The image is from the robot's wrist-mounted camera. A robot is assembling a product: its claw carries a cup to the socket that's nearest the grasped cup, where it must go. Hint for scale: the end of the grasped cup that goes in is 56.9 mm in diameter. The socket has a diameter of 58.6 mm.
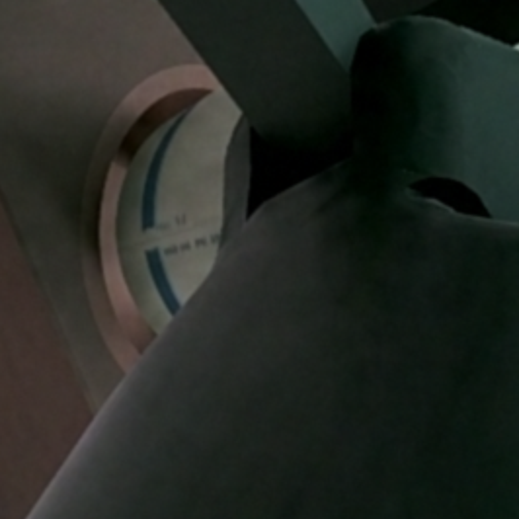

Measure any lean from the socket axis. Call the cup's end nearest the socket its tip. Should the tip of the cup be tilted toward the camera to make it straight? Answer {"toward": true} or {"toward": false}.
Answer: {"toward": true}
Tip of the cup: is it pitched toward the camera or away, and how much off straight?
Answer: Away, 19°
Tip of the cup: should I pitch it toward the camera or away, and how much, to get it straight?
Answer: Toward, 19°
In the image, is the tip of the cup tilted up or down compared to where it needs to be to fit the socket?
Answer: down
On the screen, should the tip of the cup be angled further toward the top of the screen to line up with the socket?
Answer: Yes
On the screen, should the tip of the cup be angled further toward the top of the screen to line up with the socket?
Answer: Yes
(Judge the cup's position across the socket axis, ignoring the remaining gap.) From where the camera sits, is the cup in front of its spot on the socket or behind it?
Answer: in front
